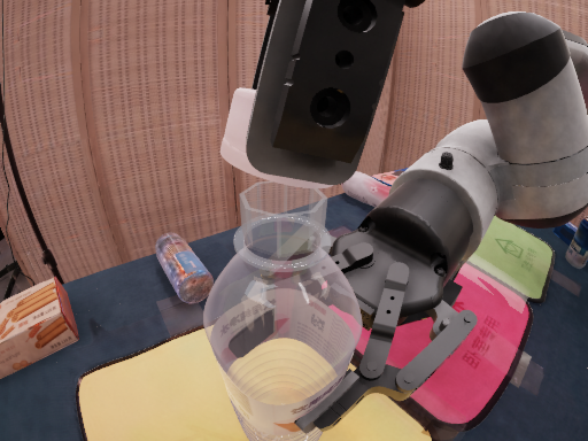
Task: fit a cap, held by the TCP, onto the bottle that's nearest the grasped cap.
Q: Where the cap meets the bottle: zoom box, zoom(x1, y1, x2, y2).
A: zoom(200, 110, 370, 280)
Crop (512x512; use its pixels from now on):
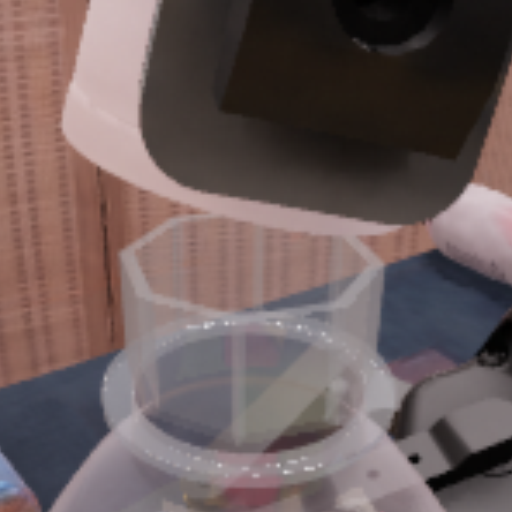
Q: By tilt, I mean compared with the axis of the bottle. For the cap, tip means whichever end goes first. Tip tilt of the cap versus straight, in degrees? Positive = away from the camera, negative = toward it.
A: -2.1°
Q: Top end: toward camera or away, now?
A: away
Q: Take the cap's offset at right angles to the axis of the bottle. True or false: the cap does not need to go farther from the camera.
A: False
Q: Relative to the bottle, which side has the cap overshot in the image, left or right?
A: Left
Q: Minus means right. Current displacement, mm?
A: 1.3 mm
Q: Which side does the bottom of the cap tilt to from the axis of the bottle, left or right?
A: Left
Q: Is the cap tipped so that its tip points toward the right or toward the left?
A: Its tip points toward the left.
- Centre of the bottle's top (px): (250, 256)
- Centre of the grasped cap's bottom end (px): (238, 158)
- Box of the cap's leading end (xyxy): [60, 101, 409, 237]
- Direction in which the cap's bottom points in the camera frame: [-0.28, 0.85, 0.44]
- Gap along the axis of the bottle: 11.6 mm
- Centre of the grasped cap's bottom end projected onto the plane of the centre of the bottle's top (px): (237, 275)
